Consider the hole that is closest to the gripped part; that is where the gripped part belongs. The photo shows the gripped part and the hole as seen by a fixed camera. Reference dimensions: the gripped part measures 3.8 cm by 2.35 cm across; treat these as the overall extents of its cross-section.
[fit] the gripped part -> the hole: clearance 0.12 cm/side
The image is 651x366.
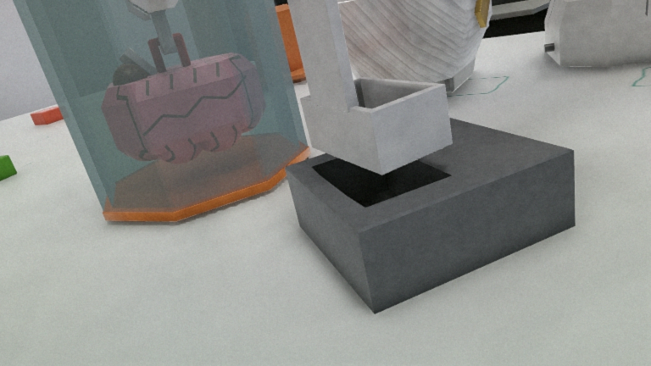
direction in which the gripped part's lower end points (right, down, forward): [0.22, 0.90, 0.38]
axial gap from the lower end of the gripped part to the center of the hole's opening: 7.0 mm
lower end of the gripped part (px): (376, 146)
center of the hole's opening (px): (373, 171)

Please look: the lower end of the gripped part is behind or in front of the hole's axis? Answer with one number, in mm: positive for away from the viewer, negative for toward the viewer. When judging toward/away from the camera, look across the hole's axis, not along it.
0.7
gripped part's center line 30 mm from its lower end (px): (355, 39)
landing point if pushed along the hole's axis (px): (380, 168)
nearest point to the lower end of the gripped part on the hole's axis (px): (369, 148)
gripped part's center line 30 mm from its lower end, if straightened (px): (357, 39)
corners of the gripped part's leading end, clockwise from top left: (311, 148), (372, 124), (453, 144), (381, 175)

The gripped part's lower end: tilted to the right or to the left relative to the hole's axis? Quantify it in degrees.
right, 1°

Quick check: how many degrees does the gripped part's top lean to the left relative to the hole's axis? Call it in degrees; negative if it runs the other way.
1

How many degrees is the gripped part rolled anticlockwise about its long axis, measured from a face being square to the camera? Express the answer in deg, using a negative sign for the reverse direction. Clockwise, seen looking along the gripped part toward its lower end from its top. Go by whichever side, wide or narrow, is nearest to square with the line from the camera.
31

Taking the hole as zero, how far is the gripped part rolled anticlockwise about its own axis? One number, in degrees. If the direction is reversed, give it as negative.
7
